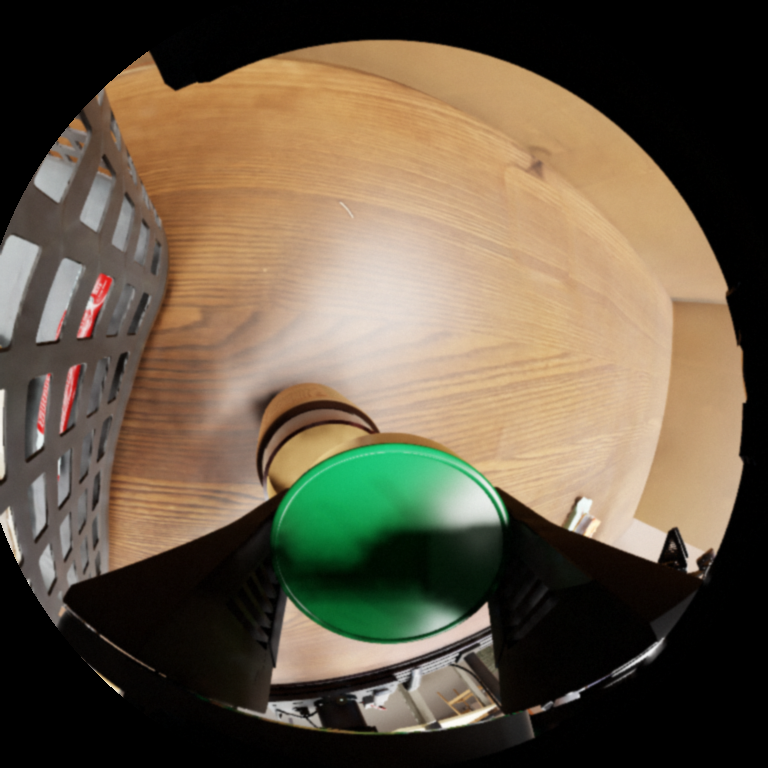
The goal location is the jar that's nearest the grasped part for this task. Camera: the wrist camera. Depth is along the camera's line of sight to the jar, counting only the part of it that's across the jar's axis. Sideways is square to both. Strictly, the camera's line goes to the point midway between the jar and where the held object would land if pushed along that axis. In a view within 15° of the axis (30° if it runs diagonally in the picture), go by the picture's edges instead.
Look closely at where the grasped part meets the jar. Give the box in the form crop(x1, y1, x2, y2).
crop(170, 340, 580, 750)
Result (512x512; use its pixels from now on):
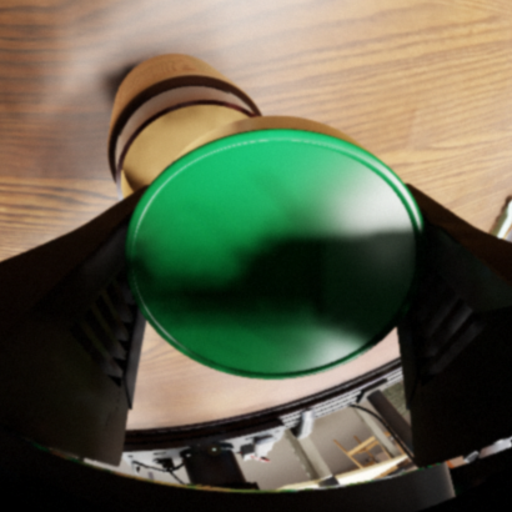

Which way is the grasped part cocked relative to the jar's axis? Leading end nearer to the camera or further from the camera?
further

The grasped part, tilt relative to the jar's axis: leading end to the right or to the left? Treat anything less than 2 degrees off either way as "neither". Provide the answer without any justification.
right

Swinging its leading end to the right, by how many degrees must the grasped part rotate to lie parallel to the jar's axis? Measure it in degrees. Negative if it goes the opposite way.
-14

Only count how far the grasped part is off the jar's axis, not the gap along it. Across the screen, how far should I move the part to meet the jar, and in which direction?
10.2 mm to the left

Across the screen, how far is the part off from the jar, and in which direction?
10.2 mm to the right

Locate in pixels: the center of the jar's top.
(202, 181)

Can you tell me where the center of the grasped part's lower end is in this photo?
(274, 240)

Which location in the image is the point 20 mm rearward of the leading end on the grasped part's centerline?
(277, 280)

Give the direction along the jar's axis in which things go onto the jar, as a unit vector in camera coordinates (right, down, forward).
[-0.37, -0.15, 0.92]

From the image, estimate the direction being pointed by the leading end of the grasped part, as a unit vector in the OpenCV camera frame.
[-0.01, 0.07, 1.00]

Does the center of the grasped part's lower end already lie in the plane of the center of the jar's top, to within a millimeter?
no

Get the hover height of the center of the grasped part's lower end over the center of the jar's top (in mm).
37.6 mm

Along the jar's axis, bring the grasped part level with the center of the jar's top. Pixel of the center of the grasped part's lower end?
(233, 177)

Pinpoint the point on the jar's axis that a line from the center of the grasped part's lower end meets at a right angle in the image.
(234, 250)
